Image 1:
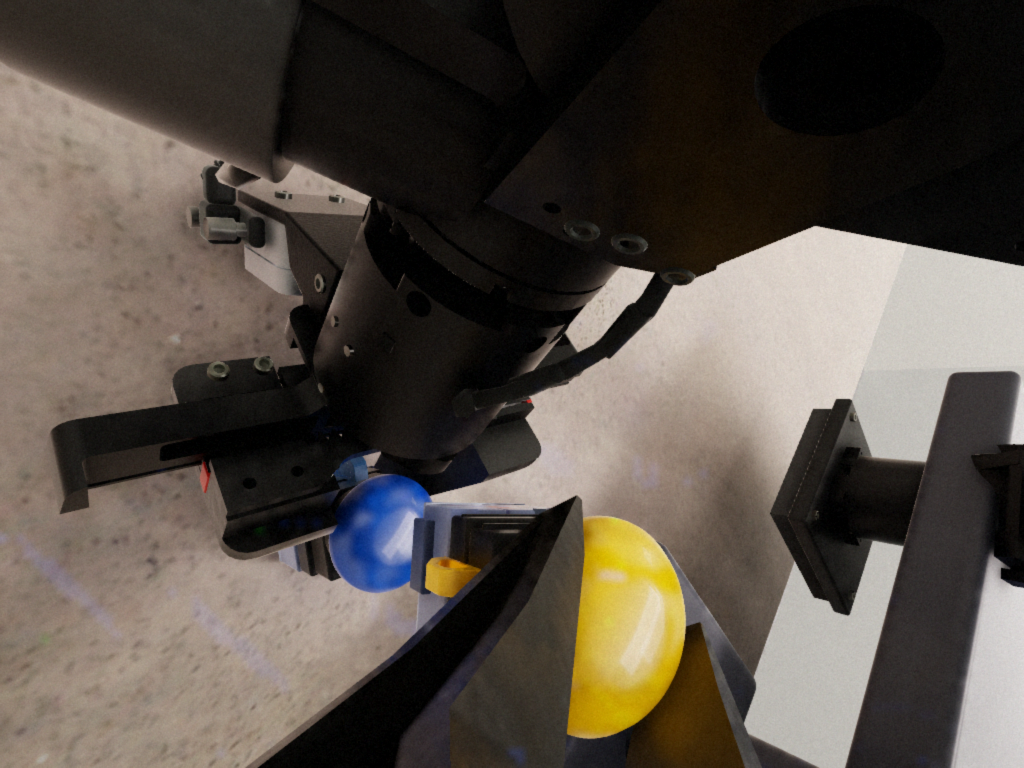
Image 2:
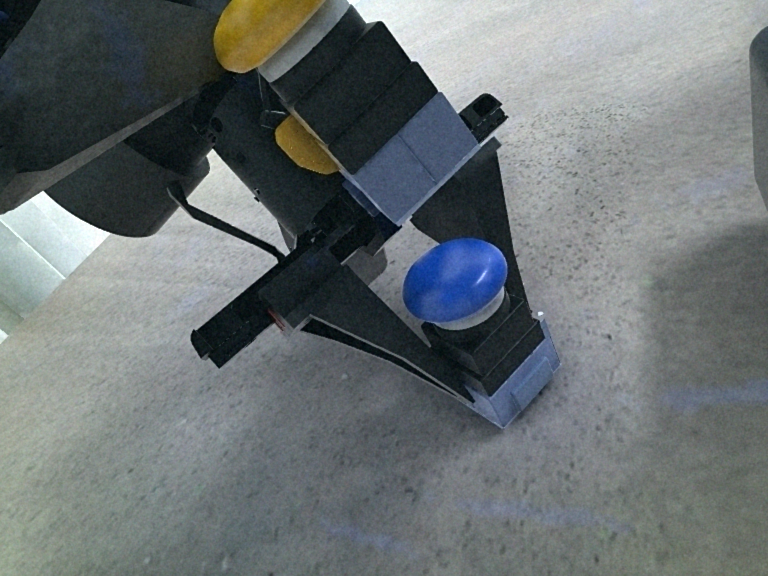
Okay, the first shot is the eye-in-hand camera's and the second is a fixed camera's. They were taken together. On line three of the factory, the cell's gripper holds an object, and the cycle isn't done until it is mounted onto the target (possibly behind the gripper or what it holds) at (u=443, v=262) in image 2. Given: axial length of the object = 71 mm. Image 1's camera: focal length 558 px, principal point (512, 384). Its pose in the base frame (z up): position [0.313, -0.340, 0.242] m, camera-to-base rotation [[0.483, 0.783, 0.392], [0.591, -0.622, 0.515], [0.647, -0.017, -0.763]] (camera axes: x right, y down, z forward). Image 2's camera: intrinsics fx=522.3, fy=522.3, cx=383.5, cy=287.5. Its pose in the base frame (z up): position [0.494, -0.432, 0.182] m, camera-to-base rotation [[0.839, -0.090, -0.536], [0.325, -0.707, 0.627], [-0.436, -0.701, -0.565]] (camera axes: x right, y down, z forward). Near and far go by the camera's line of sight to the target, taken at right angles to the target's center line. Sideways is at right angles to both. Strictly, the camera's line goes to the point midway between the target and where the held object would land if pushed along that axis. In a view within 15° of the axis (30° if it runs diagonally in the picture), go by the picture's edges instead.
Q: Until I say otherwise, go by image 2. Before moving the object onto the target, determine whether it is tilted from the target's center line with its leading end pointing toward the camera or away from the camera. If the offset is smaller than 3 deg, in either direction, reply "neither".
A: neither

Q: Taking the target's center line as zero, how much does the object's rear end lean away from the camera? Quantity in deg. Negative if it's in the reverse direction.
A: 2.3

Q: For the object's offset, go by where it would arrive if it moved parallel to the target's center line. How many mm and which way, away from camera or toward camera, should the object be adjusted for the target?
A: 1.6 mm away from the camera.

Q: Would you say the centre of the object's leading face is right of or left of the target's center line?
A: right

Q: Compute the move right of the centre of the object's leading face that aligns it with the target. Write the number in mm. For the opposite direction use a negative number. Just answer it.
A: -3.8

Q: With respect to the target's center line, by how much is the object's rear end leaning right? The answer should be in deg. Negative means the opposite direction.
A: -12.4

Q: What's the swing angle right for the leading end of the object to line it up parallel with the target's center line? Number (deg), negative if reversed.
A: -12.4
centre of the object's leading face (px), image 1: (468, 569)
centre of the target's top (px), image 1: (397, 538)
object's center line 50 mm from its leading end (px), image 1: (564, 606)
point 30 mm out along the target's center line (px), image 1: (447, 557)
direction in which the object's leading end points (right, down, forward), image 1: [-0.49, 0.13, 0.86]
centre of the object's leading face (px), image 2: (413, 177)
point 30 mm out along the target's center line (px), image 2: (409, 197)
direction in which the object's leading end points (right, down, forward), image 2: [0.62, 0.61, 0.49]
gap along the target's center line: 36.4 mm
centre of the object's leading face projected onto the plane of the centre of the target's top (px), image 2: (453, 260)
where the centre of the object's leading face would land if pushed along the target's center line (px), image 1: (405, 544)
